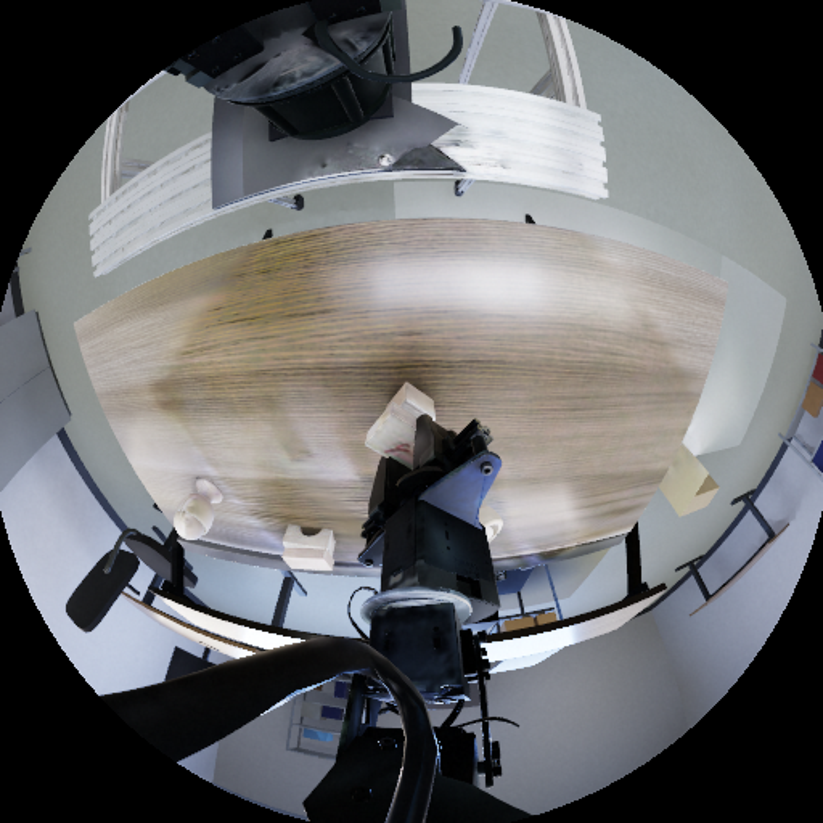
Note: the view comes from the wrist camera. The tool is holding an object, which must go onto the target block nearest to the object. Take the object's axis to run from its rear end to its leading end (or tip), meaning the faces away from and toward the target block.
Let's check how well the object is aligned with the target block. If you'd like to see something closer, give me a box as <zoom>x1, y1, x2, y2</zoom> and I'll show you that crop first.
<zoom>310, 360, 480, 530</zoom>
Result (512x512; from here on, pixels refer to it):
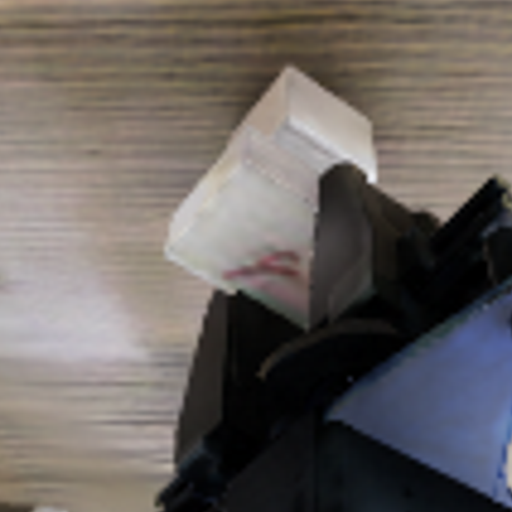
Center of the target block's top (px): [298, 187]
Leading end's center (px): [318, 240]
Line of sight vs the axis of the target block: 33°
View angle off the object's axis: 35°
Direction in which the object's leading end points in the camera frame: [-0.01, -0.49, 0.87]
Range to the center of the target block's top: 21.7 cm
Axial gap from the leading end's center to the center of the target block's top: 25.1 mm
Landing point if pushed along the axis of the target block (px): [317, 180]
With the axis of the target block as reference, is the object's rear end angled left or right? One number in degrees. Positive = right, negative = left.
+1
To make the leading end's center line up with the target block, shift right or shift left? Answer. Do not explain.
Left
